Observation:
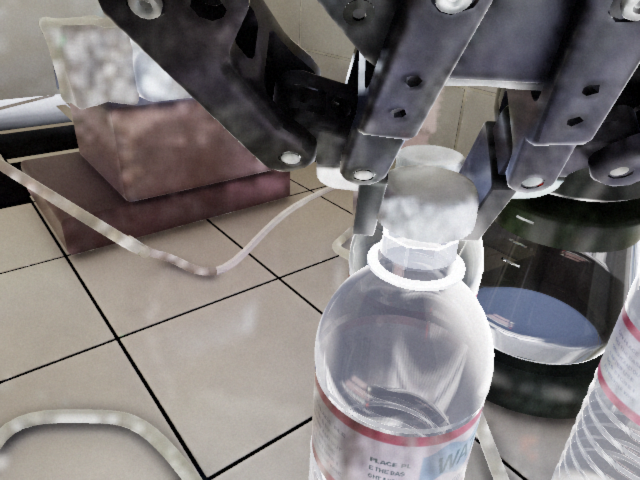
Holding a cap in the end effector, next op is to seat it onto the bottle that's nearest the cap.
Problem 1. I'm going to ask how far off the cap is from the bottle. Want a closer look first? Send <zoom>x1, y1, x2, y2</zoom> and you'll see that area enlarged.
<zoom>350, 140, 510, 300</zoom>
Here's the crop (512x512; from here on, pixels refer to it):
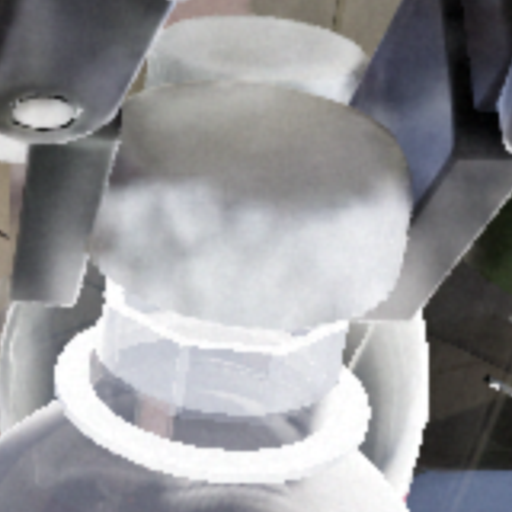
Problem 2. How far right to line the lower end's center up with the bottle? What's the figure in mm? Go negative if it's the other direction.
-0.4
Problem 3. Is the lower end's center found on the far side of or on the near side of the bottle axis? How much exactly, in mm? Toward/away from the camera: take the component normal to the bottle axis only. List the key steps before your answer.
Lower end at (236, 247), bottle at (224, 293)
Gap along the axis ≈ 6.9 mm
Pushed straight on, it lands at (226, 311)
Its miss has a component of 17.4 px to the near side
Scale that way ≈ 4.65 px/mm
Offset = 17.4 / 4.65 = 3.7 mm
So: Near side, 3.7 mm
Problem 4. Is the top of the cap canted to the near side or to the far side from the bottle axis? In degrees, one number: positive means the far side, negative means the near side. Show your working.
If it were straight, the cap would be seen about 65° from end-on
It's seen about 61° from end-on
Its top leans 65 - 61 = 4° to the near side, so its lower end points to the far side
So: -4
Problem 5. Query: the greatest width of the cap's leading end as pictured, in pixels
321 px
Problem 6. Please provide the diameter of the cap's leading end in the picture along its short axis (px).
151 px
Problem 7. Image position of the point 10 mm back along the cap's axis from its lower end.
(253, 152)
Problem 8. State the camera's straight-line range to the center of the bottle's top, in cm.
16.1 cm
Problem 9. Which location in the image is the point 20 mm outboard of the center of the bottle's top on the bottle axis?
(254, 103)
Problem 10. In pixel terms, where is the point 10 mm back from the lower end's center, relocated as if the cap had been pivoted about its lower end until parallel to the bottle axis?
(251, 150)
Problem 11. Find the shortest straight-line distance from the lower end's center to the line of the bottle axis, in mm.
3.8 mm
